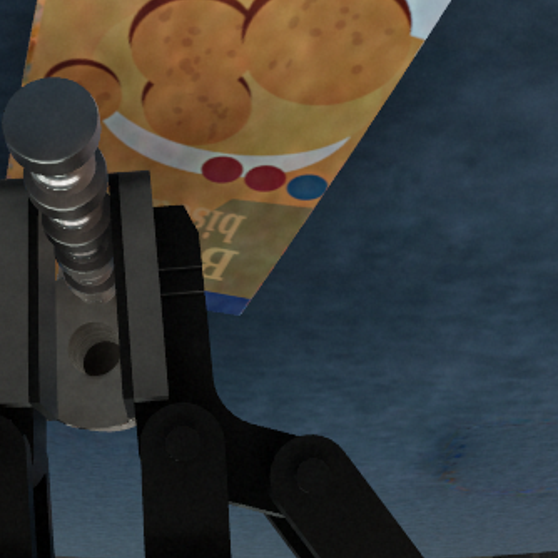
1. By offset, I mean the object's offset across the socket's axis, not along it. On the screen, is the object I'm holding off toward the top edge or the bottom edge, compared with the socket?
top
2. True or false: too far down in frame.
False
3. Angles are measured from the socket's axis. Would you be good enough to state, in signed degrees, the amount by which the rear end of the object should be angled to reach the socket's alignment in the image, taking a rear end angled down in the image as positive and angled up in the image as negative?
+3°
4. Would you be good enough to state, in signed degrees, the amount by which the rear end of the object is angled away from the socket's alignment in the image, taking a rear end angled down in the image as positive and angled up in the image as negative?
-3°
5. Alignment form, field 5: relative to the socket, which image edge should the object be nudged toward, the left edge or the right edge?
Left edge
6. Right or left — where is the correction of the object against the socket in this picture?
Left
